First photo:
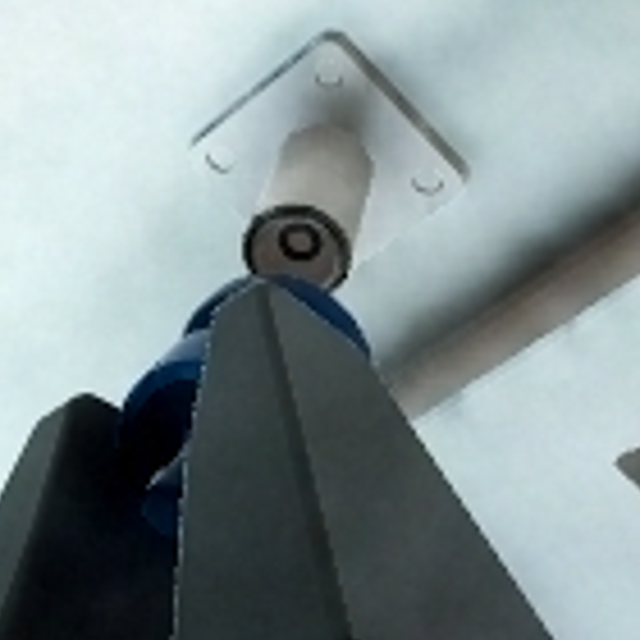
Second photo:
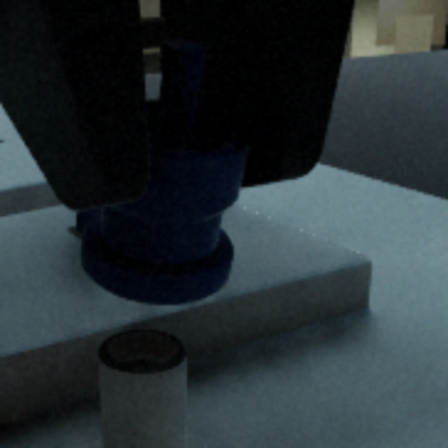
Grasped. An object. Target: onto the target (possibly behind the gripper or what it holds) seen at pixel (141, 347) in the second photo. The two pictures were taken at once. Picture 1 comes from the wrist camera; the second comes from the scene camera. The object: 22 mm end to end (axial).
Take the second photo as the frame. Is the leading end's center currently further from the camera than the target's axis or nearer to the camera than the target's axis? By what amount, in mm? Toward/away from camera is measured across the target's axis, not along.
further, 5.5 mm

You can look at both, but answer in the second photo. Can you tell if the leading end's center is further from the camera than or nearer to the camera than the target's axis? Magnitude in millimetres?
further, 5.5 mm

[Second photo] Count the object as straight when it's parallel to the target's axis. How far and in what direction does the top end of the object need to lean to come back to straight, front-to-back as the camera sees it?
9° away from the camera

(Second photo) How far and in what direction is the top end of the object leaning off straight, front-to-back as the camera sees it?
9° toward the camera

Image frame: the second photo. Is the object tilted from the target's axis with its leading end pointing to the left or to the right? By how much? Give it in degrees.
left, 7°
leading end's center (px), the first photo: (280, 363)
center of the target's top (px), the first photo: (295, 256)
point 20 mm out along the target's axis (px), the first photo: (246, 408)
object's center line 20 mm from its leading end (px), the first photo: (178, 496)
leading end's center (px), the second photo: (154, 266)
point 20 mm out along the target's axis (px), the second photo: (137, 140)
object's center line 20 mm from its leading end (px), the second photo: (181, 67)
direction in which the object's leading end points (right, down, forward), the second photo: [-0.04, 0.85, 0.52]
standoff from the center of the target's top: 6.0 mm
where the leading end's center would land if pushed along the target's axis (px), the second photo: (154, 322)
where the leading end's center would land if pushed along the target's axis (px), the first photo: (293, 320)

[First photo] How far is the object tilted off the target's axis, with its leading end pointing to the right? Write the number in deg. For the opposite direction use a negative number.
11

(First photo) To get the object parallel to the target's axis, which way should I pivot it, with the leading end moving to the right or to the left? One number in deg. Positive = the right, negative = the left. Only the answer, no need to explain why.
-11
